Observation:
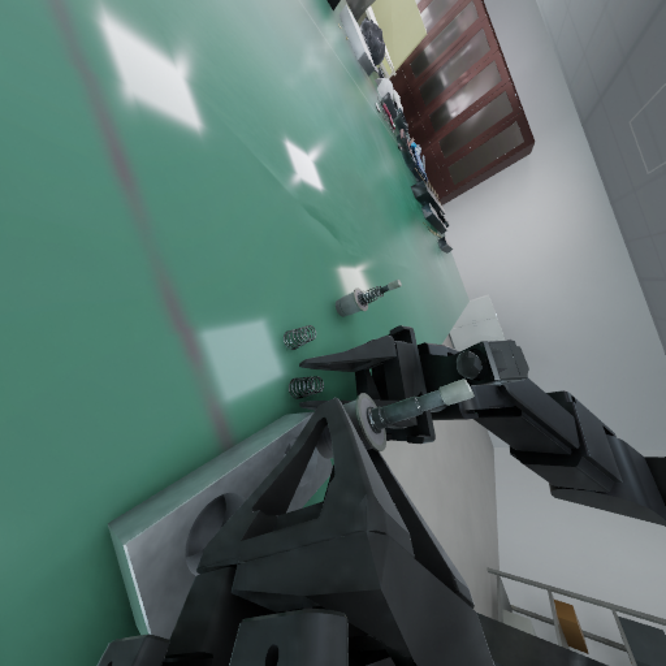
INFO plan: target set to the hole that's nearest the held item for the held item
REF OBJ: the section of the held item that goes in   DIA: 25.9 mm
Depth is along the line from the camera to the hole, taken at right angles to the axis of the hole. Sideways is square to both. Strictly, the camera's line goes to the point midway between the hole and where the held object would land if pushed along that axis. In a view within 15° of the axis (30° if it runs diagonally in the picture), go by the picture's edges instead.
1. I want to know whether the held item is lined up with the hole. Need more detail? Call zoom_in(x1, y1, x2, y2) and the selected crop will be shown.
zoom_in(200, 330, 520, 650)
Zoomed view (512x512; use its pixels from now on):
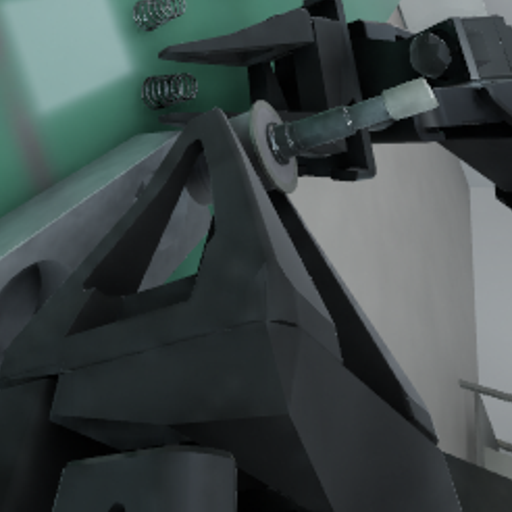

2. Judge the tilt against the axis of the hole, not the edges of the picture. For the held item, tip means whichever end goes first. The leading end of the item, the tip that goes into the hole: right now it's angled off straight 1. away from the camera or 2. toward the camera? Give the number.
2

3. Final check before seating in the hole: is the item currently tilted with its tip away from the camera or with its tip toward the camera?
It is tilted with its tip 7° toward the camera.
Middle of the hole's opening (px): (161, 207)
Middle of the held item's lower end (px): (199, 169)
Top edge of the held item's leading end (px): (194, 136)
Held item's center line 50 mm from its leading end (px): (323, 127)
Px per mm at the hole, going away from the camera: 1.8
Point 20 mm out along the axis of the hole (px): (198, 210)
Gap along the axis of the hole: 2.34 cm
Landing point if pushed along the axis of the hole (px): (157, 170)
